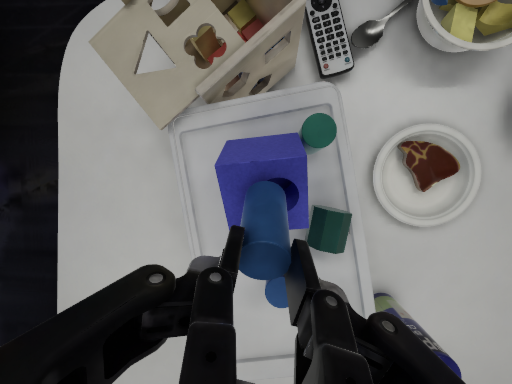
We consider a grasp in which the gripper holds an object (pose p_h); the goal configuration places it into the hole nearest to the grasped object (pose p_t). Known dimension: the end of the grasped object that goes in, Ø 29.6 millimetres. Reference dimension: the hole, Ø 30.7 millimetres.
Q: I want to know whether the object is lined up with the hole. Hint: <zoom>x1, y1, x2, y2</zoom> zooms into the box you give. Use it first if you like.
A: <zoom>220, 150, 340, 270</zoom>
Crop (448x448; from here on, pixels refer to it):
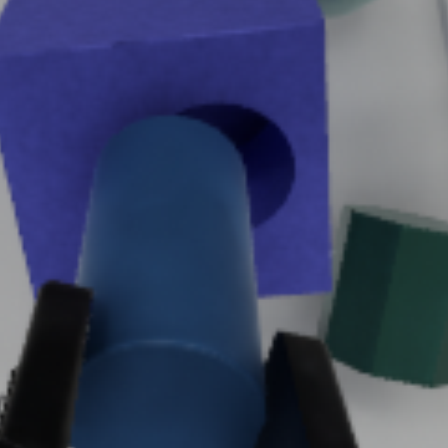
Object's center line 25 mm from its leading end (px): (166, 260)
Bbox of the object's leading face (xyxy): [94, 114, 245, 238]
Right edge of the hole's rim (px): (295, 170)
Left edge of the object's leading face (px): (94, 180)
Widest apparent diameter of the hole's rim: 155 px
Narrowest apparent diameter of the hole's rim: 133 px
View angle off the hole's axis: 30°
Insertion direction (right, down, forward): [0.04, -0.49, 0.87]
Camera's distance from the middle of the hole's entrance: 17.8 cm
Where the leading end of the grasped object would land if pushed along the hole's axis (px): (169, 169)
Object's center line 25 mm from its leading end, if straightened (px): (168, 254)
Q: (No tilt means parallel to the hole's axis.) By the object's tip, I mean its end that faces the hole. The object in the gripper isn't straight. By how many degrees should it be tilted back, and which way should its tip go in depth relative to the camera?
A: 3°, tip away from the camera
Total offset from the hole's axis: 9.4 mm
